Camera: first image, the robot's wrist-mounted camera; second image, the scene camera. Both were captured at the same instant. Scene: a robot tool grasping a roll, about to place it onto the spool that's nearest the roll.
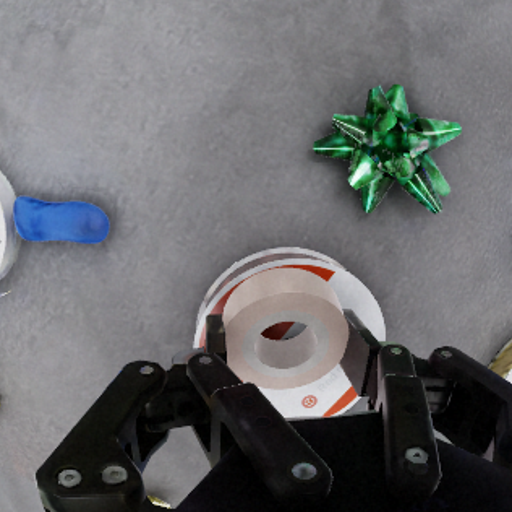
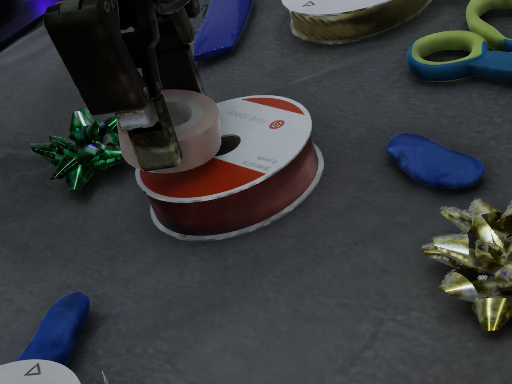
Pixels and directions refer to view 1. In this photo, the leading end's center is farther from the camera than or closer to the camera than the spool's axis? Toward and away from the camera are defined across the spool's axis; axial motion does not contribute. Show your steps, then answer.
View 1: leading end at [281, 318], spool at [292, 355]
View 2: leading end at [171, 145], spool at [222, 144]
Let g be the gap along the axis, d the offset away from view 1's camera, and s the offset to the right in view 1
s ≈ 0.3 mm
In view 1 it looks -17.5 mm out along the axis: 0.49 g + 0.87 d = -17.5
In view 2 it looks 9.0 mm out along the axis: 0.88 g - 0.02 d + 0.47 s = 9.0
Solving: g = 9.5 mm, d = -25.5 mm
So: closer
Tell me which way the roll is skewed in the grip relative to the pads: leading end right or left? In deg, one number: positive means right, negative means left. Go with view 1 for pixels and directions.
3
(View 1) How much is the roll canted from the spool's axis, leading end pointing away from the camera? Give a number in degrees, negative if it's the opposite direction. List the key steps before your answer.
Leading end at [281, 318]
10 mm back along its center line: [284, 332]
If it were straight, that would be at [284, 327]
The difference has a component of 4.9 px farther from the camera
At about 2.1 px/mm, that's 4.9 / 2.1 = 2.3 mm
Its tail end leans asin(2.3 / 10) = 13° that way, so its leading end points closer to the camera
So: -13
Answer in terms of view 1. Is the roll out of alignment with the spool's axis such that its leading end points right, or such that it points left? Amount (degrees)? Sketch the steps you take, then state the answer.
Leading end at [281, 318]
10 mm back along its center line: [284, 332]
If it were straight, that would be at [284, 327]
The difference has a component of 2.0 px left
At about 2.34 px/mm, that's 2.0 / 2.34 = 0.9 mm
Its tail end leans asin(0.9 / 10) = 5° that way, so its leading end points right
So: 5 degrees right
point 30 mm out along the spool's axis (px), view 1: [301, 388]
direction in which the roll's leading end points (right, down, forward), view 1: [0.07, -0.47, 0.88]
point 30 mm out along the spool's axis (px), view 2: [204, 96]
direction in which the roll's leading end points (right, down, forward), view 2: [0.06, 0.82, 0.58]
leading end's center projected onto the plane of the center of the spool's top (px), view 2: [177, 160]
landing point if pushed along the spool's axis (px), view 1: [279, 310]
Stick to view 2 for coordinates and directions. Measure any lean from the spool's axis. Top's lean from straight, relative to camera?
6° toward the camera.
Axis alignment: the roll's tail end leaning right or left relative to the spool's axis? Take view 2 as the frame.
right
